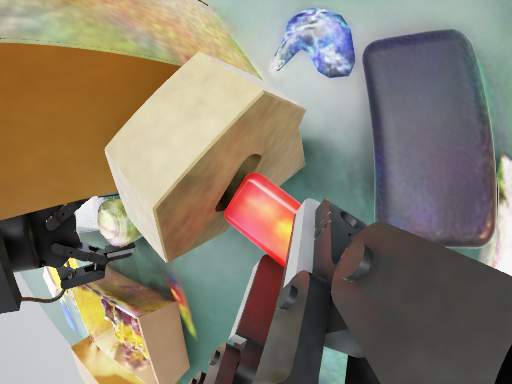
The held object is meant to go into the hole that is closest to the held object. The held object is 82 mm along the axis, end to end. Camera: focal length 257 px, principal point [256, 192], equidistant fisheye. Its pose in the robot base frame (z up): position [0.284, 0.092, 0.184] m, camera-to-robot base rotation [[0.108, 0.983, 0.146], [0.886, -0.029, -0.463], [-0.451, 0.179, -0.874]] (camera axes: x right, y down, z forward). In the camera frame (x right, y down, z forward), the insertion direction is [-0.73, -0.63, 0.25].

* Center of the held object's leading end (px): [237, 193]
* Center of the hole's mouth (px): [237, 184]
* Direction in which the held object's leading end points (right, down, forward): [-0.77, -0.60, 0.23]
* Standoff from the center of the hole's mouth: 0.2 cm
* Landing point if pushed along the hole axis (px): [233, 189]

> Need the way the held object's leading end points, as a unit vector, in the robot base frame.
[-0.64, -0.77, 0.04]

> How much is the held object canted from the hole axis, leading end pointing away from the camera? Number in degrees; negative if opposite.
-1

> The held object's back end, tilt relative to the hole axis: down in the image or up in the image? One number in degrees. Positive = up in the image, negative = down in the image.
3

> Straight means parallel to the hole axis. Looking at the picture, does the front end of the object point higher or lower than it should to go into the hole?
lower

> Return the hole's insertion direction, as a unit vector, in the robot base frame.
[-0.66, -0.75, 0.00]

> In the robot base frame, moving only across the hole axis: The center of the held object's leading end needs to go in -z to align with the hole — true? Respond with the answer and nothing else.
Yes

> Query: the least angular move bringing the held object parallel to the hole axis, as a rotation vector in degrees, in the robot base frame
[2, -1, -2]
